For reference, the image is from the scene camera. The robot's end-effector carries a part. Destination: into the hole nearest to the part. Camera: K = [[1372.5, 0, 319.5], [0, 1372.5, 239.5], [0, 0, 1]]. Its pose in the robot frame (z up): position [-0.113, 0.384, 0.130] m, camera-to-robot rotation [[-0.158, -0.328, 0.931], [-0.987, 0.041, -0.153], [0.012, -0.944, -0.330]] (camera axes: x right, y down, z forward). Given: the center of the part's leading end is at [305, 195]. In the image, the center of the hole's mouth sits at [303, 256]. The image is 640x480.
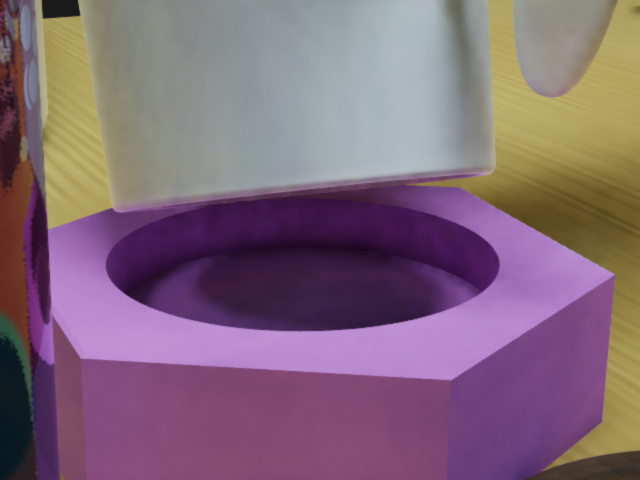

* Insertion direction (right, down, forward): [-0.01, 0.94, 0.33]
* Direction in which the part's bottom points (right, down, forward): [0.09, 1.00, 0.03]
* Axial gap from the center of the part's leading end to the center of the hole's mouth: 13.1 mm
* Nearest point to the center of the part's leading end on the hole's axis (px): [304, 195]
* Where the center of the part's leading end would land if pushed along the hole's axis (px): [304, 256]
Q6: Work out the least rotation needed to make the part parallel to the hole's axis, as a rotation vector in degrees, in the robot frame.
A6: [3, -18, 0]
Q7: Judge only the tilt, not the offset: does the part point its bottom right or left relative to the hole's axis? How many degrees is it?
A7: 6° right
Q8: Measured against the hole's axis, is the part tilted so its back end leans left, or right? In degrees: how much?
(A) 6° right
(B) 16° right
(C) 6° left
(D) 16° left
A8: C
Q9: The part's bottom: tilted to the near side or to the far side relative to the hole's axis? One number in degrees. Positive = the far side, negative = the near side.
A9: -18
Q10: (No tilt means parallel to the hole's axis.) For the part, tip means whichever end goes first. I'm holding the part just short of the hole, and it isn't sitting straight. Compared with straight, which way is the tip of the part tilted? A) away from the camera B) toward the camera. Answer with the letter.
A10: B
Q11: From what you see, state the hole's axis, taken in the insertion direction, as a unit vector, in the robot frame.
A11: [0.00, 0.00, -1.00]
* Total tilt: 19°
